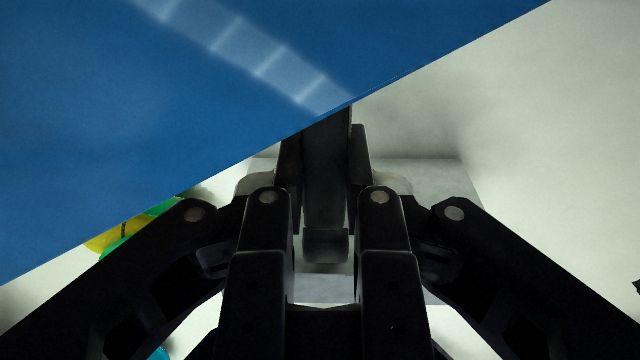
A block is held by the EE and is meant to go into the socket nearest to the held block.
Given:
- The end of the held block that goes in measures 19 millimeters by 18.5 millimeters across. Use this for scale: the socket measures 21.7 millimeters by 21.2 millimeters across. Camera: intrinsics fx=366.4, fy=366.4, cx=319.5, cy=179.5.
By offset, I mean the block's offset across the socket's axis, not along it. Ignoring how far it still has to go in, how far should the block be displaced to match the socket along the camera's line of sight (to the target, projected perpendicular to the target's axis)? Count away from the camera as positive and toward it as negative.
-6.0 mm
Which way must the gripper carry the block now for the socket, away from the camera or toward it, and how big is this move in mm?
Toward the camera, 6.0 mm.
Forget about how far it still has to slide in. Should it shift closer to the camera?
Yes
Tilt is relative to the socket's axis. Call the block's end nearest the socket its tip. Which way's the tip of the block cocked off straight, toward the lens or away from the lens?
Away
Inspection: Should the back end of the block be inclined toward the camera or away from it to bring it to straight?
The back end should be inclined 11° away from the camera.
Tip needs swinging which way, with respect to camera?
Toward the camera.
